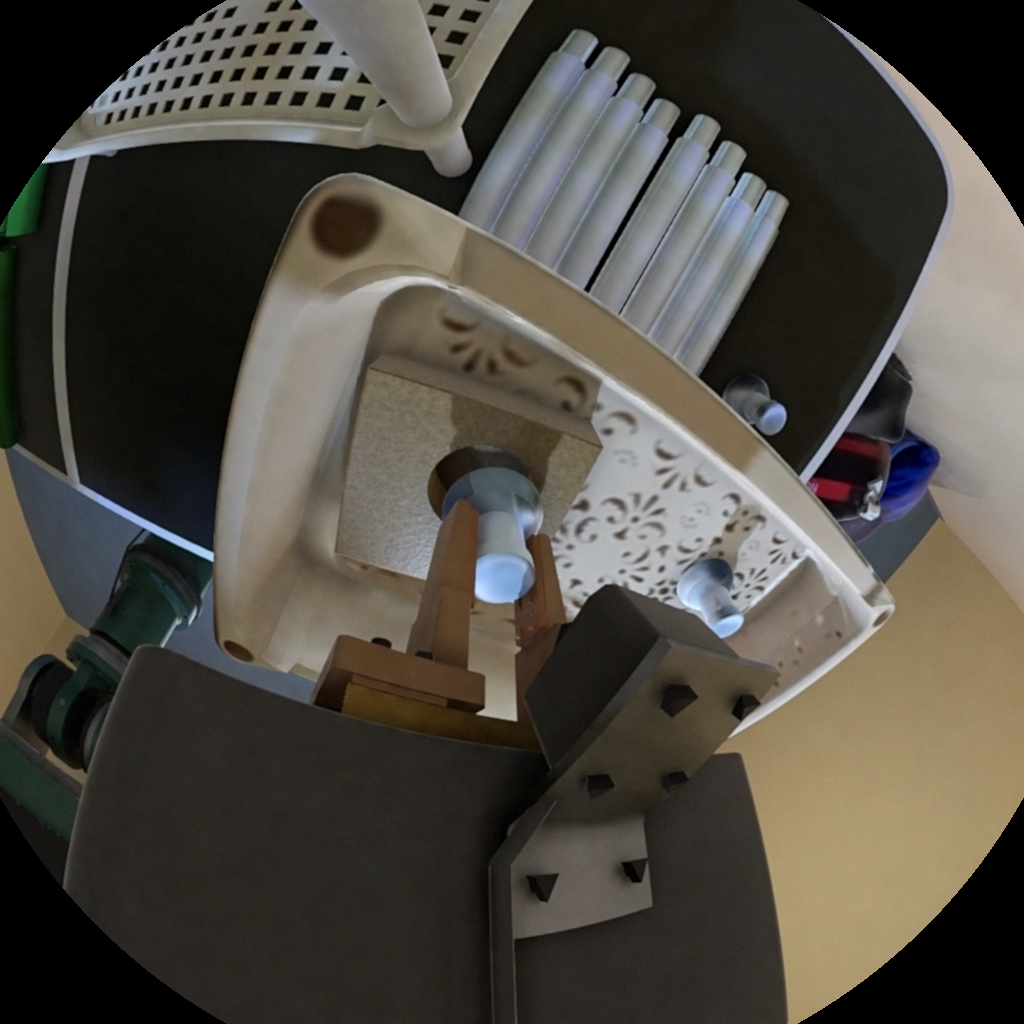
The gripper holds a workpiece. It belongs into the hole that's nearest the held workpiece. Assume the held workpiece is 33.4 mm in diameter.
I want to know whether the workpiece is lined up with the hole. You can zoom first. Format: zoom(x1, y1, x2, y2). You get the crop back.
zoom(390, 460, 620, 690)
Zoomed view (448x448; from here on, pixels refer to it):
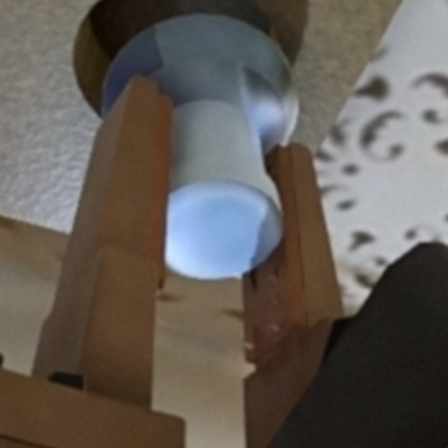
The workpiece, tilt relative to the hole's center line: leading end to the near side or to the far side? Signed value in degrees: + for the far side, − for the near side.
1
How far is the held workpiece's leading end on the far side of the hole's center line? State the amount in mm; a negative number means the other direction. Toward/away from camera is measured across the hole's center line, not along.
2.0
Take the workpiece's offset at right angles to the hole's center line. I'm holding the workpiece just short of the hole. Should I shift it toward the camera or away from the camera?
I should shift it toward the camera.
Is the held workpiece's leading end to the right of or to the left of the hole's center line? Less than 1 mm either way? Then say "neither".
right
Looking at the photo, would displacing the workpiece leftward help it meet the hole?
Yes
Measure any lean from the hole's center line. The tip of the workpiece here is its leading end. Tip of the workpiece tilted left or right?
Left
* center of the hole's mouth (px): [176, 65]
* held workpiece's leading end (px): [199, 99]
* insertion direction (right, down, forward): [-0.02, -0.57, 0.82]
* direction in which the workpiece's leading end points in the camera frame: [-0.11, -0.57, 0.82]
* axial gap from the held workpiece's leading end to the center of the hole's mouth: 7.2 mm
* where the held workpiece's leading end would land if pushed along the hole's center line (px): [199, 76]
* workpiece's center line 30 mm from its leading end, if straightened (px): [196, 218]
